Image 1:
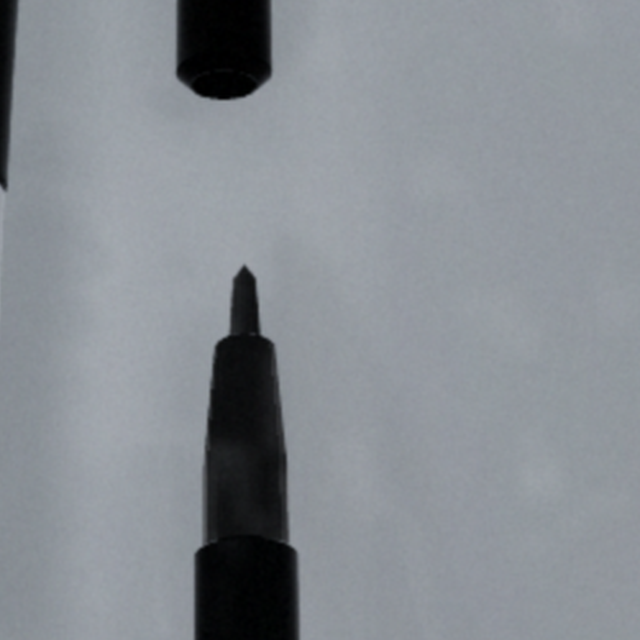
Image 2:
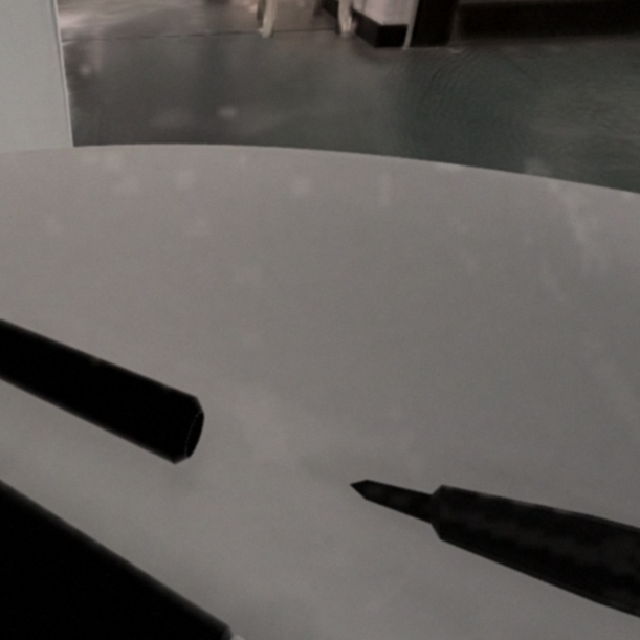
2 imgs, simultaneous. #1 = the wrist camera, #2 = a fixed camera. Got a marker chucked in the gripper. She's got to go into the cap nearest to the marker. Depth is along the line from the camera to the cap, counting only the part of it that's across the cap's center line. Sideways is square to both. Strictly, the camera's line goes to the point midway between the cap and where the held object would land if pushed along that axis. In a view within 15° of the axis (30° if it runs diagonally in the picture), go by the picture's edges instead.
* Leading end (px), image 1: [244, 263]
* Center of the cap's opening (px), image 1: [223, 85]
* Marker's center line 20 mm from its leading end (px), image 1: [245, 440]
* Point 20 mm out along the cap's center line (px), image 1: [224, 258]
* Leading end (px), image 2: [349, 484]
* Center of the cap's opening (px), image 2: [195, 434]
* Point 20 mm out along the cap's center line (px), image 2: [338, 497]
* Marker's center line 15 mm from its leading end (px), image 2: [494, 528]
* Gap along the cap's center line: 20.8 mm
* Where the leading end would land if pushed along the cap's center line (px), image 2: [200, 420]
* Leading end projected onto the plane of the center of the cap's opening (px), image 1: [243, 82]

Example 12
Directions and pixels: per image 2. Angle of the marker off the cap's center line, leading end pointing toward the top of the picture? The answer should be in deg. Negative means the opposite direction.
-6.7

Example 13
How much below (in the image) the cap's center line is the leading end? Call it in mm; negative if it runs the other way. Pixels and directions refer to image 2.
-2.0

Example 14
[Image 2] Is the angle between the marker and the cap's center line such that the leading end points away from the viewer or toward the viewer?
Away

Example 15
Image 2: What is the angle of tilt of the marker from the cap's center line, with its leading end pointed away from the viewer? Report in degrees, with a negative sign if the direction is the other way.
12.0

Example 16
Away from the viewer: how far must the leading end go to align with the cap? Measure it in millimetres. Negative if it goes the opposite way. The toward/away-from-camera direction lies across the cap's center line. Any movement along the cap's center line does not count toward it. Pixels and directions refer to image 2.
-0.5

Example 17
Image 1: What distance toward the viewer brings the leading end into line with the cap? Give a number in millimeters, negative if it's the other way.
-0.6
